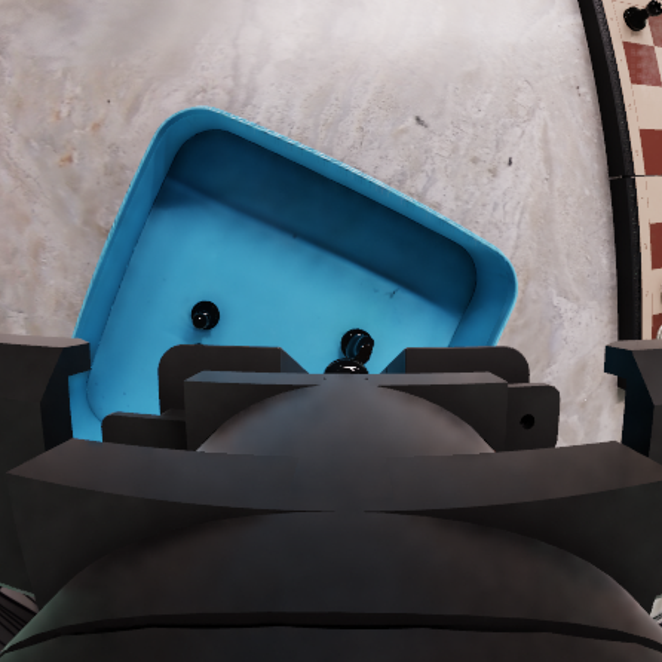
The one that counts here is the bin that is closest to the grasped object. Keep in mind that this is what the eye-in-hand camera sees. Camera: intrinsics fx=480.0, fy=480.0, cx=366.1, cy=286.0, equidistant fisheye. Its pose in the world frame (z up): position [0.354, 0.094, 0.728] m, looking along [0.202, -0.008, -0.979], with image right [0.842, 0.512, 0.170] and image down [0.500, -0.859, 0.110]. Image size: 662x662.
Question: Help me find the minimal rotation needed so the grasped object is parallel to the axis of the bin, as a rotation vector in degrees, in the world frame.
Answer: [-6, 5, 0]
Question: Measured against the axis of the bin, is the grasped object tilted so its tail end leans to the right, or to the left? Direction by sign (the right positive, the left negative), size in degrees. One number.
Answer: -8.3
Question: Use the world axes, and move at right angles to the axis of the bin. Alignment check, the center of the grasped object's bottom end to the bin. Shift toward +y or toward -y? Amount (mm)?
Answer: -y, 13.8 mm
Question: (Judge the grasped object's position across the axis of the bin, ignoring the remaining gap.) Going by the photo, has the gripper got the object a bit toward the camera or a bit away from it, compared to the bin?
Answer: A bit away from the camera, 6.5 mm.
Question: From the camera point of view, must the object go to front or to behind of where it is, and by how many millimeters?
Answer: To front, 6.5 mm
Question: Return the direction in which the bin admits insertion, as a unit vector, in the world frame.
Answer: [0.00, 0.00, -1.00]
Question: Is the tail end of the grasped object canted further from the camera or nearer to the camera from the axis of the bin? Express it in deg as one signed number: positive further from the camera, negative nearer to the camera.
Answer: +1.6
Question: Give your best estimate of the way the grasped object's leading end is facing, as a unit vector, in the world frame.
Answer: [0.09, 0.11, -0.99]
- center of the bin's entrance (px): (273, 369)
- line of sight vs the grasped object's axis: 20.3 degrees
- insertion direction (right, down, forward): [-0.17, -0.11, 0.98]
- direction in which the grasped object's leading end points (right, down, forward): [-0.03, -0.16, 0.99]
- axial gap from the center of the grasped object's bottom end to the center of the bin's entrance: 11.3 mm
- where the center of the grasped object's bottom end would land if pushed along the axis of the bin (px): (342, 371)
